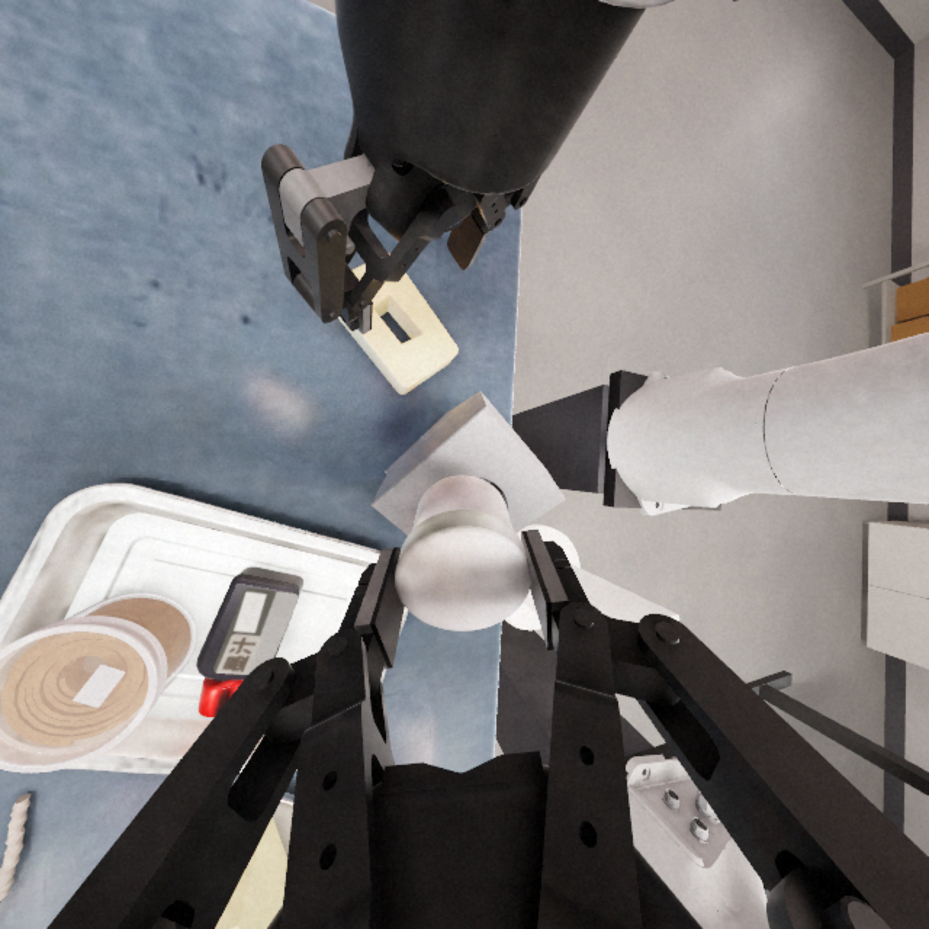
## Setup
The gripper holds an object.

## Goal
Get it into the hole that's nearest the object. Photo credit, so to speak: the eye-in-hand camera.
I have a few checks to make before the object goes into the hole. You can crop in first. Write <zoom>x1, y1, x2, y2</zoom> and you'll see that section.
<zoom>320, 360, 630, 670</zoom>
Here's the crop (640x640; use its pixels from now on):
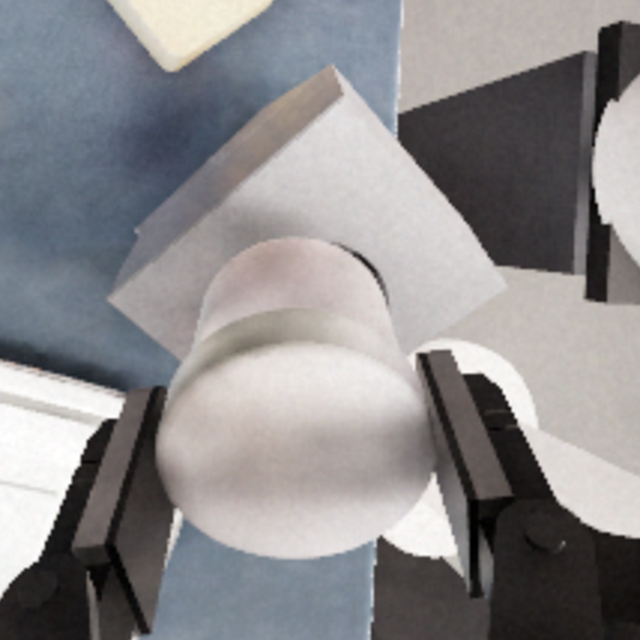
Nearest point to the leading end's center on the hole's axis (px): [312, 379]
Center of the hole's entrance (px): [308, 311]
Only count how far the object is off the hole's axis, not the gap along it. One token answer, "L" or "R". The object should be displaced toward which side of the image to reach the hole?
R
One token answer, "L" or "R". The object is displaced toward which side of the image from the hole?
L
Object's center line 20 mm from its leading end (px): [295, 364]
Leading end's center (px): [294, 315]
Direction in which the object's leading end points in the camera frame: [-0.02, -0.40, 0.91]
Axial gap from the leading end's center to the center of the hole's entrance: 34.0 mm
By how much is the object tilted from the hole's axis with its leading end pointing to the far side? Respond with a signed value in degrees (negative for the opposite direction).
0
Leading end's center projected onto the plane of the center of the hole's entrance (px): [293, 254]
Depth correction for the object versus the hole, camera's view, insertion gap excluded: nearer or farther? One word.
farther
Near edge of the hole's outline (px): [306, 238]
